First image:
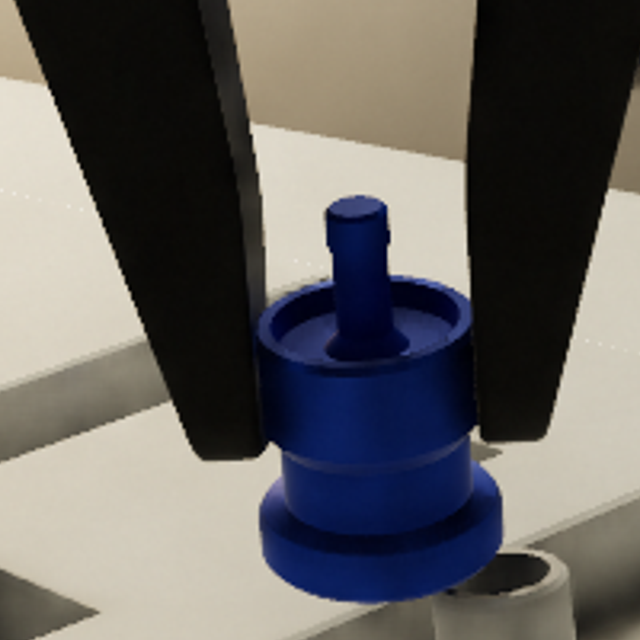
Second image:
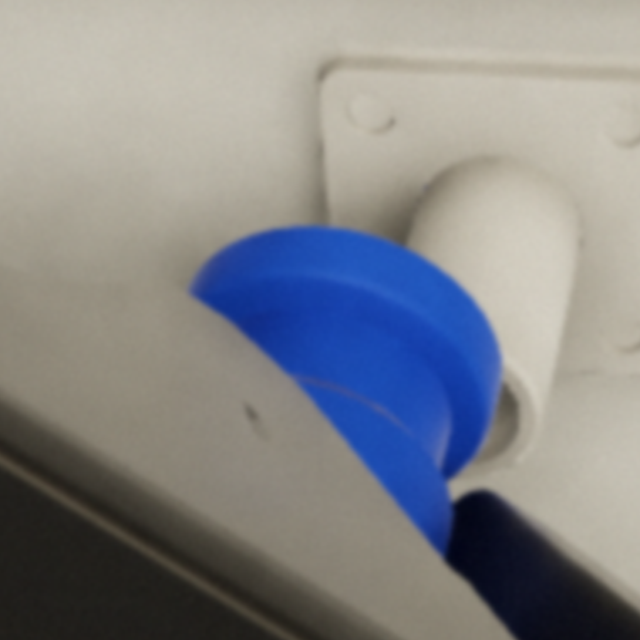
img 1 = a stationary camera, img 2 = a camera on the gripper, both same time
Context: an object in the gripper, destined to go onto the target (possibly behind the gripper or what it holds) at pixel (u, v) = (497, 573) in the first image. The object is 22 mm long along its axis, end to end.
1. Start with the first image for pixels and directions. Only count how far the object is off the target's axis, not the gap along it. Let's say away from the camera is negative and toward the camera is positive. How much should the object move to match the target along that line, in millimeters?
+1.5 mm

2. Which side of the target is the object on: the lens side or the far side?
the far side

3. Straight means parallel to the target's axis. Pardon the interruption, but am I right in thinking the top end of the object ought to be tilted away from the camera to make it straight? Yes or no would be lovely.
Yes

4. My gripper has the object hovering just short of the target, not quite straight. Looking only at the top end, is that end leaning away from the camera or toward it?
Toward the camera.

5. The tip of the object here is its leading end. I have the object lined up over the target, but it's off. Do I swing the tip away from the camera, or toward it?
Toward the camera.

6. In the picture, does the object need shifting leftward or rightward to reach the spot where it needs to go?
It needs shifting rightward.

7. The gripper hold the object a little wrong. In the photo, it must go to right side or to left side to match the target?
Right side

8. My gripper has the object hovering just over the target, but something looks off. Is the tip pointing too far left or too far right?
Too far left.

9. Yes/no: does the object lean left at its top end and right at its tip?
no
